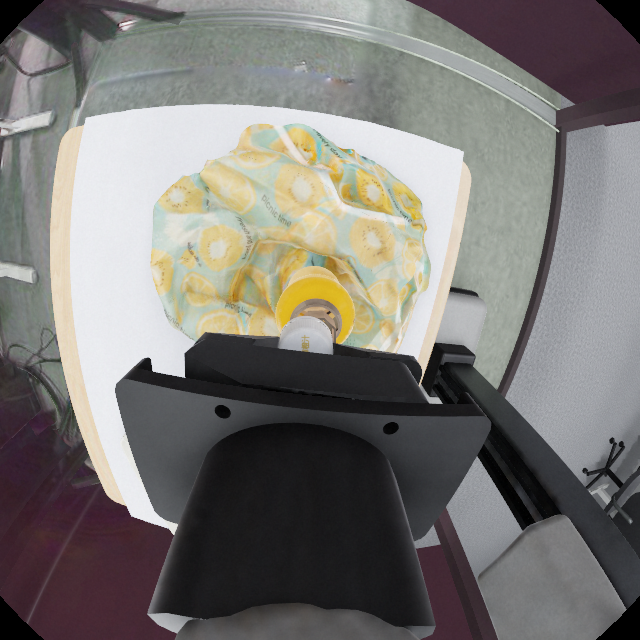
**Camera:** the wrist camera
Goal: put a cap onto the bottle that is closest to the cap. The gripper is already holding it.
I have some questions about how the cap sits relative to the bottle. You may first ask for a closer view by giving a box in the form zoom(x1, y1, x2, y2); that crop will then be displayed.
zoom(250, 290, 350, 390)
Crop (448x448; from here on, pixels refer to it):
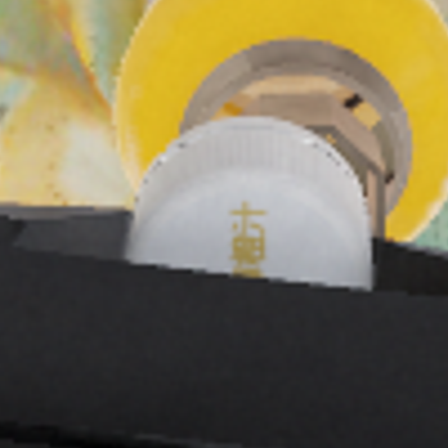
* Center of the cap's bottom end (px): (249,226)
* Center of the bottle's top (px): (298,209)
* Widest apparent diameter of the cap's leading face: 235 px
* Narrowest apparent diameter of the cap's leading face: 214 px
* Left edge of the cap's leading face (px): (132,227)
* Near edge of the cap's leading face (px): (247,114)
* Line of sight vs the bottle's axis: 22 deg
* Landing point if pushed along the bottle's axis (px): (250,206)
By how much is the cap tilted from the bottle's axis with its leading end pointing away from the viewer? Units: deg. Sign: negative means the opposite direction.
-1
